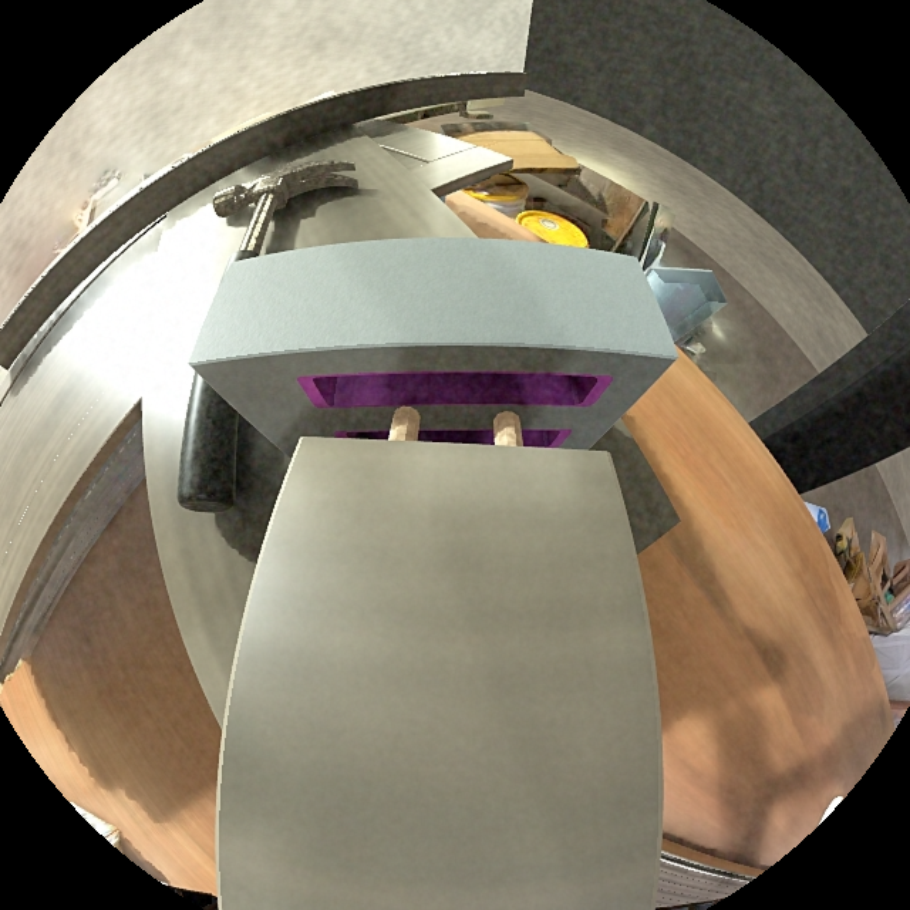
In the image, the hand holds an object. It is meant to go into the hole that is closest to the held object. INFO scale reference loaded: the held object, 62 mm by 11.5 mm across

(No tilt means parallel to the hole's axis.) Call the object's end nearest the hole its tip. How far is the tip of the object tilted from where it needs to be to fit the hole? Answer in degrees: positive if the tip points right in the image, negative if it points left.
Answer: +2.6°
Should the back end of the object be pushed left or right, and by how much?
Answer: Right, 2.6°
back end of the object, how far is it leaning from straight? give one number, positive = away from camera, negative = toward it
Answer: -20.4°
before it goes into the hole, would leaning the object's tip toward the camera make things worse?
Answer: no
